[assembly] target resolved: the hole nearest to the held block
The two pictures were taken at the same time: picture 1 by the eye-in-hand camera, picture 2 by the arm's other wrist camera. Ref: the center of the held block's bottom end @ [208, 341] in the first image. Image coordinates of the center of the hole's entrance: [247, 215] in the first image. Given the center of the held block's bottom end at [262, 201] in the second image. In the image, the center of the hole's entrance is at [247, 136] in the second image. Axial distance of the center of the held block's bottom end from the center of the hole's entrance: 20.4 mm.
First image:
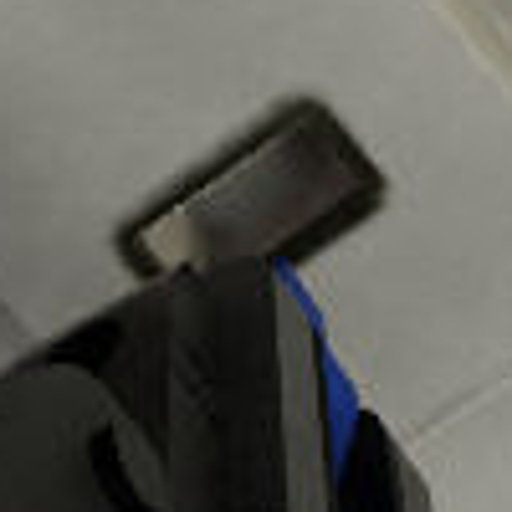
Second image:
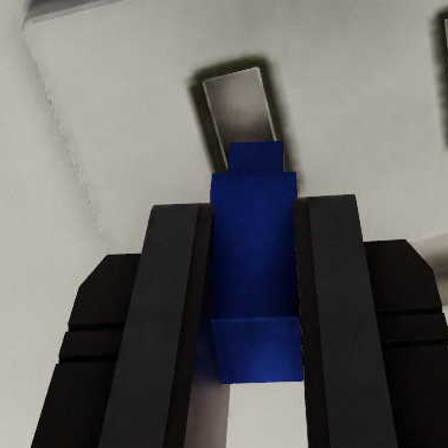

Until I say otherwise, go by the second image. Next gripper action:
Swing the held block's back end 9.0 degrees right and 5.8 degrees to the near side, pivoting on its leading end. Turn it 7.5 degrees counterclockwise, as seen from its back end. Then guide it straight in.
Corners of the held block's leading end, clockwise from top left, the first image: [90, 366], [283, 256], [326, 316], [135, 424]
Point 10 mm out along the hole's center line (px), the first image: [228, 272]
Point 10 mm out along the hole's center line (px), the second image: [254, 166]
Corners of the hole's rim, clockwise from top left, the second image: [202, 82], [261, 67], [288, 186], [234, 200]
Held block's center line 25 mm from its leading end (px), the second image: [258, 344]
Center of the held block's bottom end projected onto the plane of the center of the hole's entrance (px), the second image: [245, 136]
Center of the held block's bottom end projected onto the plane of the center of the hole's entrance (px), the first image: [247, 217]
